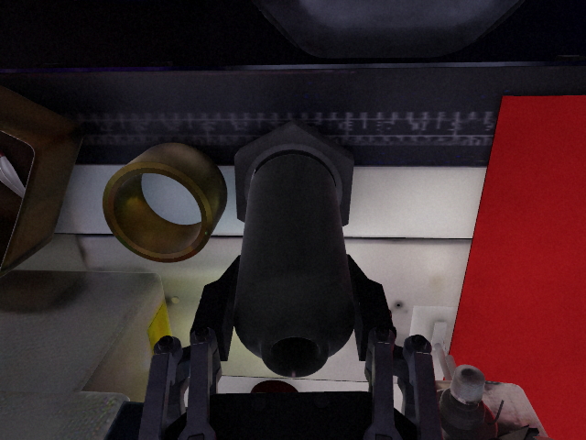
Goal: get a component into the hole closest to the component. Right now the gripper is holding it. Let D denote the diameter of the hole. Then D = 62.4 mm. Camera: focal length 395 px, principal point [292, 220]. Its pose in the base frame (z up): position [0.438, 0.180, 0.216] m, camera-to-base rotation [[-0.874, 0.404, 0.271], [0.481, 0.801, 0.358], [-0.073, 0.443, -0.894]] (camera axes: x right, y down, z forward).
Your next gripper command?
Tilt the component's back end 5.2° left and 2.8° closer to the camera, pivoting on its leading end. Then push it straight in.
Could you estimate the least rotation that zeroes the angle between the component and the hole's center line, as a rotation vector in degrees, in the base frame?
[5, 2, 0]
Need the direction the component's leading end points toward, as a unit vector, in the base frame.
[0.04, -0.09, -0.99]
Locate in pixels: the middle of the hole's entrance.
[292, 191]
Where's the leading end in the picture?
[292, 194]
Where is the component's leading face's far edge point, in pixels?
[285, 230]
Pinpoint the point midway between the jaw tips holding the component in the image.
[293, 256]
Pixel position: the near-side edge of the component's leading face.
[300, 154]
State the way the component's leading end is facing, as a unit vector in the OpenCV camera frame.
[-0.01, -0.50, 0.87]
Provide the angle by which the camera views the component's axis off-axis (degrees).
26.2
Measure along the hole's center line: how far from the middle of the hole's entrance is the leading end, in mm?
4 mm
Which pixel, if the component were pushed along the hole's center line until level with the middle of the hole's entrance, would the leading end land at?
[293, 192]
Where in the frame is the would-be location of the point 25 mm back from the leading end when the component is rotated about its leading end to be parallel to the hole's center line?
[289, 208]
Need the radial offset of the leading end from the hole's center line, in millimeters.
0
